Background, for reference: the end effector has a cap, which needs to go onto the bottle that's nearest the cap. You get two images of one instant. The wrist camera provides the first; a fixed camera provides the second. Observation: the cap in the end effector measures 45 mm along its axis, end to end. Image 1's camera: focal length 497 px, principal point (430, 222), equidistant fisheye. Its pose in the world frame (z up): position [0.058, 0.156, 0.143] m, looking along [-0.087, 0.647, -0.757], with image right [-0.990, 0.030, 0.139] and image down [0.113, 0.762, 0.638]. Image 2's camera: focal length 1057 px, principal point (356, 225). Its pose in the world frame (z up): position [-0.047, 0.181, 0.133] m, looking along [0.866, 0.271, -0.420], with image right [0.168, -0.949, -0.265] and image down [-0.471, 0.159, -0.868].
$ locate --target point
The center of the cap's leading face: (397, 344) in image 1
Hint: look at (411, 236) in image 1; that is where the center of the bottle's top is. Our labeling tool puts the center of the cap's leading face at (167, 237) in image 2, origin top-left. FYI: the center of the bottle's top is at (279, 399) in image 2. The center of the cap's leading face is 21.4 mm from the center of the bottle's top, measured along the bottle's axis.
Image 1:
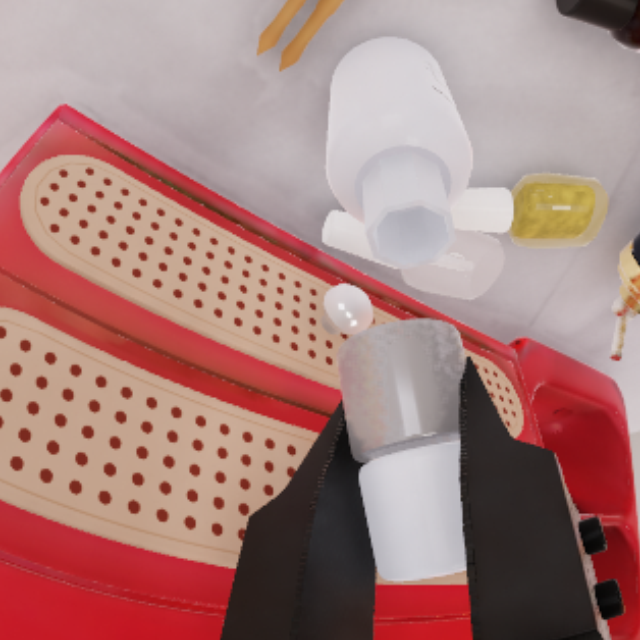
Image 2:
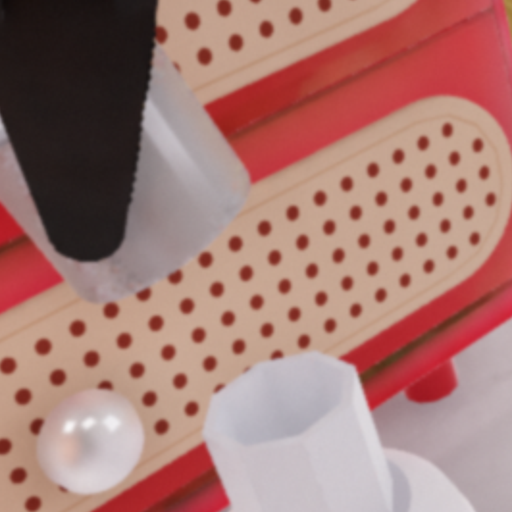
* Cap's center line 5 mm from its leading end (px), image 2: (143, 205)
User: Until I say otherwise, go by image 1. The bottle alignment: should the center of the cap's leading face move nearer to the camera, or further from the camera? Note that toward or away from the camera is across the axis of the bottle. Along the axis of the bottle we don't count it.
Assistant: Nearer
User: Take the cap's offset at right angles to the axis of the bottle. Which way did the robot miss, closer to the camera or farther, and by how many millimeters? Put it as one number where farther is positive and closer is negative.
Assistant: +9.0 mm
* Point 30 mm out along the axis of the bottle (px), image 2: (199, 182)
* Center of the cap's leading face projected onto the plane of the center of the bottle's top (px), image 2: (224, 380)
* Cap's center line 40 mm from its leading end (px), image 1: (441, 543)
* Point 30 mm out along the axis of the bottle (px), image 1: (430, 349)
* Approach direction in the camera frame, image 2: [0.27, 0.87, 0.42]
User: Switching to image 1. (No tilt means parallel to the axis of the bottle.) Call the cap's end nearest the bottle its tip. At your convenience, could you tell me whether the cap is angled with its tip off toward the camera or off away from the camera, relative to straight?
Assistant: Toward
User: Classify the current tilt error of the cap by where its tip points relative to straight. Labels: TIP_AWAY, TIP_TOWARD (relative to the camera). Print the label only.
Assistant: TIP_TOWARD
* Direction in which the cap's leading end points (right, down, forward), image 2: [0.51, 0.76, 0.40]
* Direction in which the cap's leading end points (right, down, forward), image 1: [-0.21, -0.80, 0.56]
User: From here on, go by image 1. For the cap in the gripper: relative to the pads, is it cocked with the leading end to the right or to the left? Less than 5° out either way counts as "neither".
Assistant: neither
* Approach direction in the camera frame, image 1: [-0.14, -0.64, 0.76]
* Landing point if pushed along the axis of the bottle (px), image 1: (388, 268)
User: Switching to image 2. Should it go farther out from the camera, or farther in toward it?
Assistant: Farther in toward the camera, 9.2 mm.
